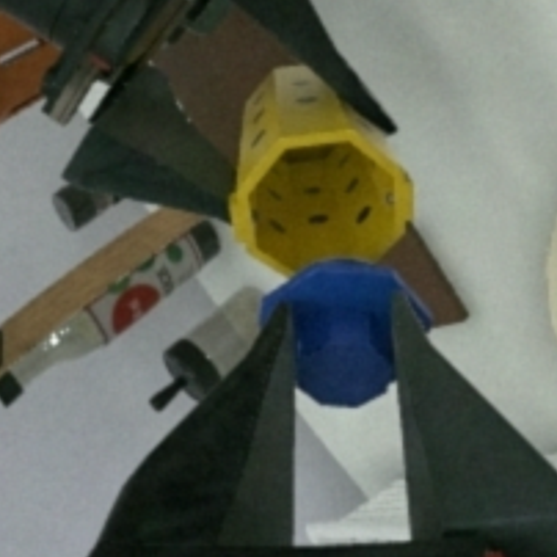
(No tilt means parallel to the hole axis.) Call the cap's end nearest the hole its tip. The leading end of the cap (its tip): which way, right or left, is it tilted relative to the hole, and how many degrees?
Right, 8°
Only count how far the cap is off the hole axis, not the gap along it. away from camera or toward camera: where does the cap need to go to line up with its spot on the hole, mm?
toward camera, 27.4 mm
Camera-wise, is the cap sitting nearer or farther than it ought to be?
farther
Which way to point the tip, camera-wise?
Away from the camera.
